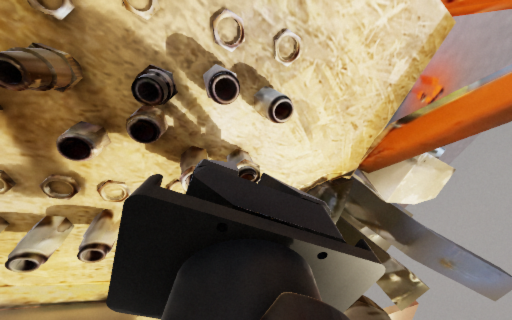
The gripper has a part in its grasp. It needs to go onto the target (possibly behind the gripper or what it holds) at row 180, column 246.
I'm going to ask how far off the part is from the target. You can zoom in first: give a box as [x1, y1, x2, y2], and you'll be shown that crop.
[200, 120, 300, 220]
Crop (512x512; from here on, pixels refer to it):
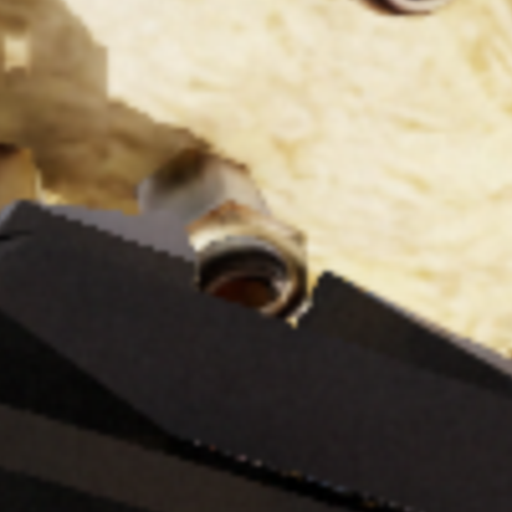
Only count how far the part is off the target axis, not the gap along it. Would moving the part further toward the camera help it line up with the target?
No
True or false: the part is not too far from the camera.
True
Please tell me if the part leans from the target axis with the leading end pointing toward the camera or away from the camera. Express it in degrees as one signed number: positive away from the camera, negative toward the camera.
6
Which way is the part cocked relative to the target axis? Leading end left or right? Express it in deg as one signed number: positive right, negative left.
14
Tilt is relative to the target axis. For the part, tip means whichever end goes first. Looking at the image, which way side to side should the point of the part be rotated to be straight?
Left
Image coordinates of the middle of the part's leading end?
(238, 269)
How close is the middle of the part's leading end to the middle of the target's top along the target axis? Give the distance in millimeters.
3.8 mm
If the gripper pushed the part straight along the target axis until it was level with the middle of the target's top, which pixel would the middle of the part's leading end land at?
(233, 259)
